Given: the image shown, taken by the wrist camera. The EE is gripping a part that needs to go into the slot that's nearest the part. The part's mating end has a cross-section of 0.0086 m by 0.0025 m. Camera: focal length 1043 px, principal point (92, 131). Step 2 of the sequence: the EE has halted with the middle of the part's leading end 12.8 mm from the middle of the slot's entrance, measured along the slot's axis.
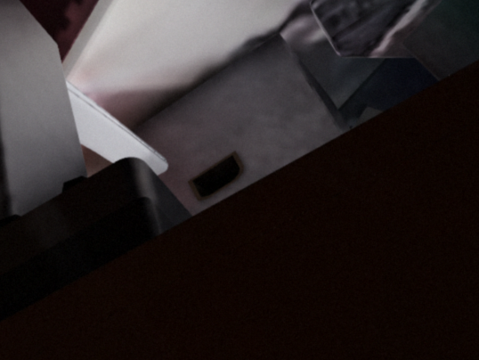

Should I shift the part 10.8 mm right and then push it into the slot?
Not yet. Twist the part 6° counterclockwise, as seen from its tail end. Then make that move, and slide it straight in.
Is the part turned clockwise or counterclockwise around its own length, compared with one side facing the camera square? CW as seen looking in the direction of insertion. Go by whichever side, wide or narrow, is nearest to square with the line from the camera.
clockwise
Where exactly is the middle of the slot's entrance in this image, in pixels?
(217, 177)
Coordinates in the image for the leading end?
(155, 171)
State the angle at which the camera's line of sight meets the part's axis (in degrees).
27°
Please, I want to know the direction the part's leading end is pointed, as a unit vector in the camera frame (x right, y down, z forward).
[0.44, 0.28, 0.85]
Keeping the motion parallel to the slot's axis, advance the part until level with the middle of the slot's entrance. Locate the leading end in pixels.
(176, 185)
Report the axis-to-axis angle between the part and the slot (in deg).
2°
